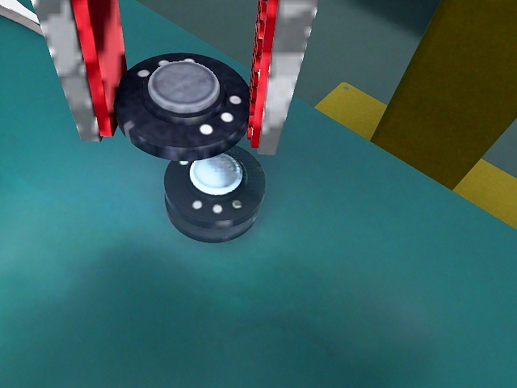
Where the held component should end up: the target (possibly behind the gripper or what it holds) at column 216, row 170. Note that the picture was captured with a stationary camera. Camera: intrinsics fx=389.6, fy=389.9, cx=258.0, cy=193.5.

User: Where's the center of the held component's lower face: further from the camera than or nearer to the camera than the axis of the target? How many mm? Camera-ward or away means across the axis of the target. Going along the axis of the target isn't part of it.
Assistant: 3 mm nearer
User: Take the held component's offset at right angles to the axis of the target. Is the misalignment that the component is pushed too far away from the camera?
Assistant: No
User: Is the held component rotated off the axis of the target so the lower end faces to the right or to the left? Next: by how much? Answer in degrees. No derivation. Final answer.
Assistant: 0°
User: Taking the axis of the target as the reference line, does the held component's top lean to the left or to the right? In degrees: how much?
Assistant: 0°
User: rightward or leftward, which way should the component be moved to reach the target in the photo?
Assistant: rightward
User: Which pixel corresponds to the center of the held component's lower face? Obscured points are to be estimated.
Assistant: (185, 110)
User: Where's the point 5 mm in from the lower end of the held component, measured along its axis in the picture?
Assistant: (184, 96)
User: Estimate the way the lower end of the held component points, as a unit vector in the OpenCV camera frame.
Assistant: [-0.13, 0.55, 0.83]
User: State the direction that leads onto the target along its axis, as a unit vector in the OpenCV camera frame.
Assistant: [-0.12, 0.57, 0.81]
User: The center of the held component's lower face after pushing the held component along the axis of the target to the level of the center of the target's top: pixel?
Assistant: (188, 177)
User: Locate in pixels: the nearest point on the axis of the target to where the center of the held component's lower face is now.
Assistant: (219, 103)
